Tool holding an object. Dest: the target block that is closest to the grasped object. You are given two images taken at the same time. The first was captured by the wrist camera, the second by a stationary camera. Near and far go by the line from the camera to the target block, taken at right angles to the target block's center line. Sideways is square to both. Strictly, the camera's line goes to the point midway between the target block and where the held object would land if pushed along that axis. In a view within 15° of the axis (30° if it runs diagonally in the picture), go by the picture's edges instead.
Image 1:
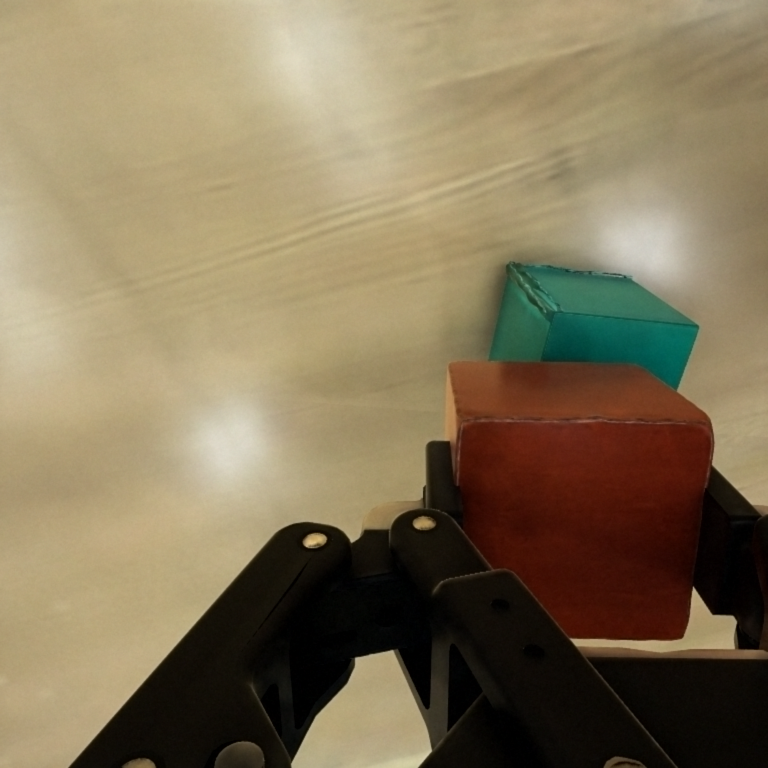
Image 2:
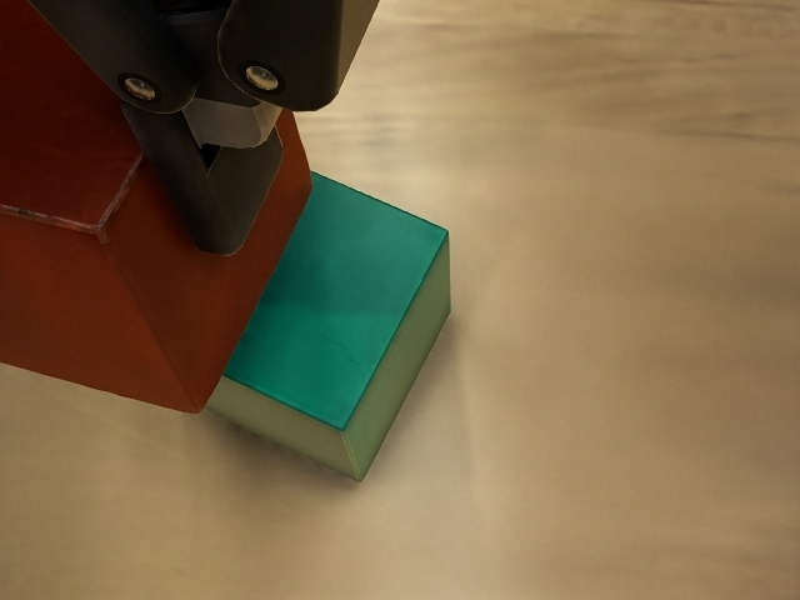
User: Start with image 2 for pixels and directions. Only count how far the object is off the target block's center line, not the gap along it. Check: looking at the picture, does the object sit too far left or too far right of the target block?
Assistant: Too far left

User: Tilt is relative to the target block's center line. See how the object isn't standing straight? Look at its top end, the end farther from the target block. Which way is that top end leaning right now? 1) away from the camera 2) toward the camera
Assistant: 1

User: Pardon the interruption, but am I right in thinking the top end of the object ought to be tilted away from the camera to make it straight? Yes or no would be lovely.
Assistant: No

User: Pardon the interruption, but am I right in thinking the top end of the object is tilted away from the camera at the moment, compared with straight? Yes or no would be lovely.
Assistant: Yes

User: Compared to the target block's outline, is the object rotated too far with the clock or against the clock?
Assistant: against
